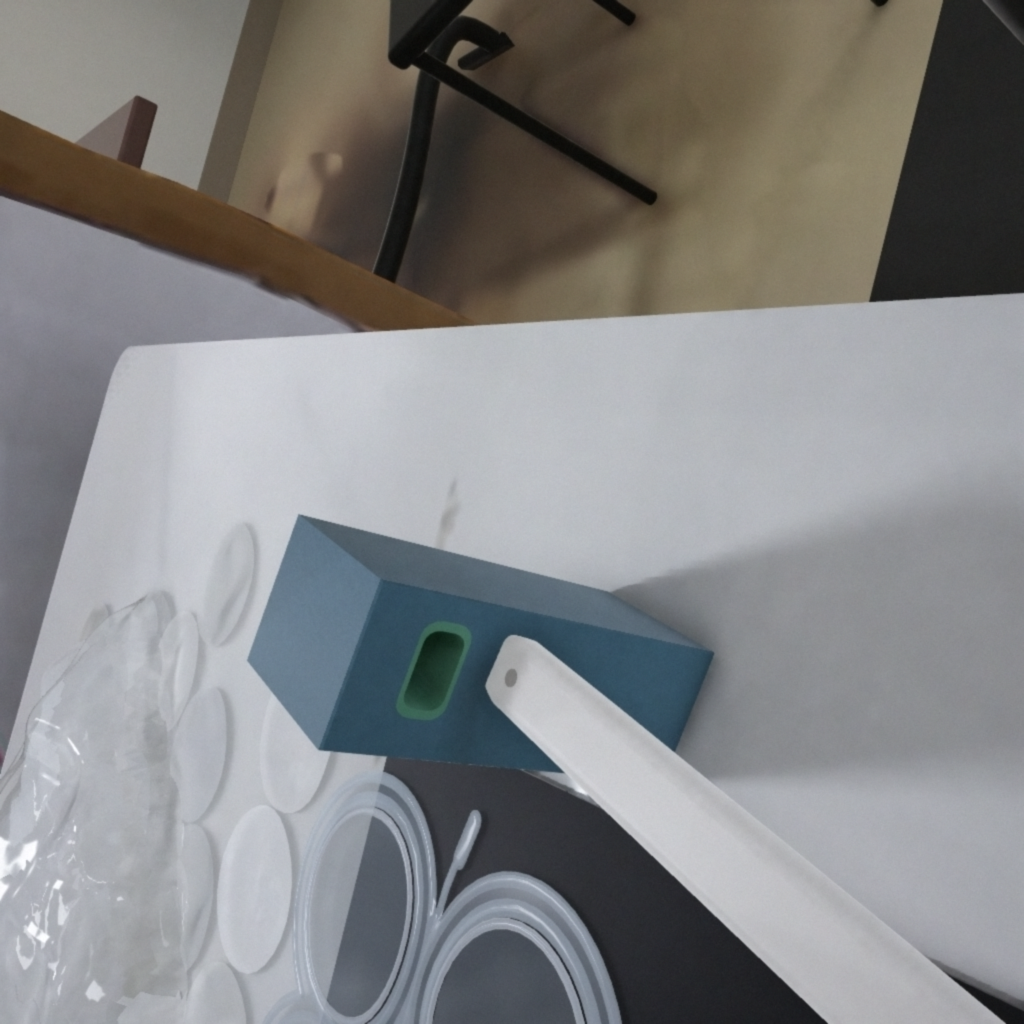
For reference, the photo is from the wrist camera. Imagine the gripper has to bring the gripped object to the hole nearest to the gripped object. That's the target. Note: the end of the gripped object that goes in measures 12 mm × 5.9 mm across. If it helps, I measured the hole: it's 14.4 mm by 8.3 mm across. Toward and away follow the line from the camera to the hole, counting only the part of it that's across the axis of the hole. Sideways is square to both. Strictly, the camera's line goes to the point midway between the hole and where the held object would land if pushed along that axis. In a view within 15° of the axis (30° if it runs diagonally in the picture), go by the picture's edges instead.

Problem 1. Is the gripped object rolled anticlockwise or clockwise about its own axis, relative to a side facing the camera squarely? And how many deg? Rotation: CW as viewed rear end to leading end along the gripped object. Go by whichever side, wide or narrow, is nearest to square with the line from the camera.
22 degrees anticlockwise
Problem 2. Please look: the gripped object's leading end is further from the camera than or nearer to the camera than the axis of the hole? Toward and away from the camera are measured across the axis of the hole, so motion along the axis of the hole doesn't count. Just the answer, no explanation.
Further
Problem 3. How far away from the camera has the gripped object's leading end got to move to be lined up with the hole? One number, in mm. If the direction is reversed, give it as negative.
-3
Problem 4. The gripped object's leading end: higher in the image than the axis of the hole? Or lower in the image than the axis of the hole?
Higher
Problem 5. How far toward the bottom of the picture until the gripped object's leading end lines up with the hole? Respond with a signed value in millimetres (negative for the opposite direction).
8
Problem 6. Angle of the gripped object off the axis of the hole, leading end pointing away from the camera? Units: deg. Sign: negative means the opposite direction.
1
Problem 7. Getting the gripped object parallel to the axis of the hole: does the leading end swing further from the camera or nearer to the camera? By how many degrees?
1 degree nearer
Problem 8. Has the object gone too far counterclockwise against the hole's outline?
No
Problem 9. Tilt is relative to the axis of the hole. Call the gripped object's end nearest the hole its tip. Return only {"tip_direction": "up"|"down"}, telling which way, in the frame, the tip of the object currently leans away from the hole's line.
{"tip_direction": "up"}
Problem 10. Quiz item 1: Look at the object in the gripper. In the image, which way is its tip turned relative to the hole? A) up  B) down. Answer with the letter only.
A
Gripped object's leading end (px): (503, 661)
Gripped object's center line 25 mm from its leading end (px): (588, 736)
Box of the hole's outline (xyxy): [403, 631, 464, 710]
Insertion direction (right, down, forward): [-0.53, -0.28, 0.80]
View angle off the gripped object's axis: 41 degrees
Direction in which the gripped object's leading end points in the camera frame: [-0.50, -0.31, 0.81]
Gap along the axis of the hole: 9 mm
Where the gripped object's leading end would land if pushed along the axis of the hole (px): (475, 640)
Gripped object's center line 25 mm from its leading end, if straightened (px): (593, 731)
